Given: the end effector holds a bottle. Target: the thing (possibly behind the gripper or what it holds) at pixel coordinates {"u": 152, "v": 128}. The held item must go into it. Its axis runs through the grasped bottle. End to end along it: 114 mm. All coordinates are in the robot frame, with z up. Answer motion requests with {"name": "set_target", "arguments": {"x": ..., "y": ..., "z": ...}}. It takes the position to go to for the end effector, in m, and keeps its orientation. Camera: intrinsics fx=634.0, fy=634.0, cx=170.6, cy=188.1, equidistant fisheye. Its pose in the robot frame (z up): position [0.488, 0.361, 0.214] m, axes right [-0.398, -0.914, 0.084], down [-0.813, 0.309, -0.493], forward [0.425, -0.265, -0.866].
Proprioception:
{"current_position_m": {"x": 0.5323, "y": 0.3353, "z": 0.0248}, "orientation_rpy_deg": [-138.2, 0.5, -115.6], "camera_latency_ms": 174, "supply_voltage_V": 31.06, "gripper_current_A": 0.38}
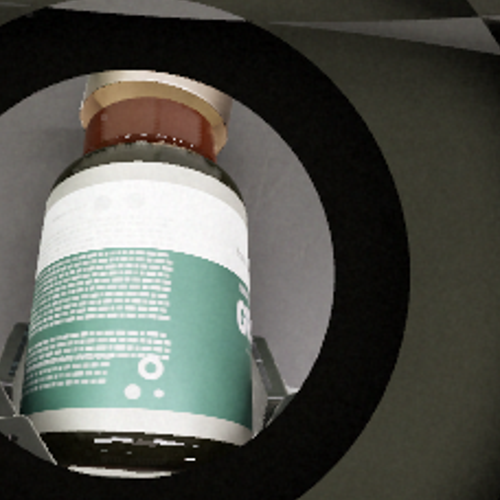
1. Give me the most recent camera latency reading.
174 ms
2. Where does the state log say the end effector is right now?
{"x": 0.5323, "y": 0.3353, "z": 0.0248}
